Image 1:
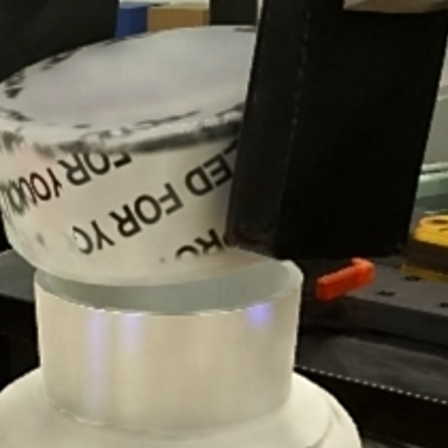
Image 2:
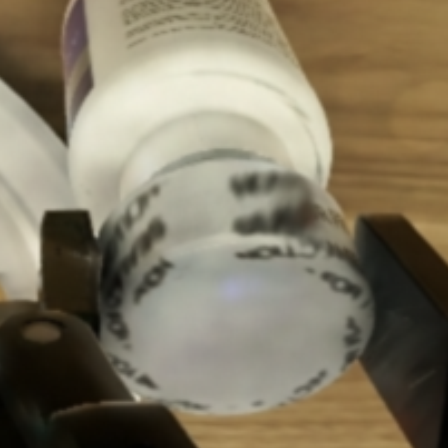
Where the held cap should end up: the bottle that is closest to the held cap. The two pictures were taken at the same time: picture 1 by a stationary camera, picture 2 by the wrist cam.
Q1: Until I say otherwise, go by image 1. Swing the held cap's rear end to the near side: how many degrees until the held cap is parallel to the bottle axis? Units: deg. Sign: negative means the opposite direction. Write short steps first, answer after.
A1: If it were straight, the held cap would be seen about 75° from end-on
It's seen about 66° from end-on
Its rear end leans 75 - 66 = 9° to the near side, so its leading end points to the far side
=> -9
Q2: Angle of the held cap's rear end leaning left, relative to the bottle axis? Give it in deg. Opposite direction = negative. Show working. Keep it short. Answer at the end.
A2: Leading end at (170, 217)
10 mm back along its center line: (159, 137)
If it were straight, that would be at (171, 133)
The difference has a component of 11.3 px left
At about 8.88 px/mm, that's 11.3 / 8.88 = 1.3 mm
Its rear end leans asin(1.3 / 10) = 7° that way, so its leading end points right
=> 7
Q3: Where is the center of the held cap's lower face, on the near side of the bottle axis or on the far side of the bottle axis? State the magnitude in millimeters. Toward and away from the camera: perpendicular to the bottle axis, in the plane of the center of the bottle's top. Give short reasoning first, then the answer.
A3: Image 1: leading end at (170, 217), bottle at (165, 272)
Image 2: leading end at (217, 244), bottle at (218, 232)
Let g be the gap along the axis, d the offset away from image 1's camera, and s the offset to the right in image 1
s ≈ 0.5 mm
In image 1 it looks 6.4 mm out along the axis: 0.96 g + 0.3 d = 6.4
In image 2 it looks 1.7 mm out along the axis: 0.58 g - 0.73 d - 0.36 s = 1.7
Solving: g = 6.0 mm, d = 2.2 mm
=> Far side, 2.2 mm
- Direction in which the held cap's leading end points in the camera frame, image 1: [0.20, 0.89, 0.42]
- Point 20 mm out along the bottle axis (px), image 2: (239, 311)
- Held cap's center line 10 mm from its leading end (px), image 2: (227, 294)
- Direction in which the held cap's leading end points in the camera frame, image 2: [-0.01, -0.62, 0.79]
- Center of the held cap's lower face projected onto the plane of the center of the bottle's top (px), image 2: (212, 222)
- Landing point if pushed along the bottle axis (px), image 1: (169, 266)
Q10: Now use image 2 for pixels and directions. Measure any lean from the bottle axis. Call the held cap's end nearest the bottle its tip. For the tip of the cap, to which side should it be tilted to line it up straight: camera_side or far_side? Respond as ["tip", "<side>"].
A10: ["tip", "far_side"]
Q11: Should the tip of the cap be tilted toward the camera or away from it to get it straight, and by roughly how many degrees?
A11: Away from the camera, 12°
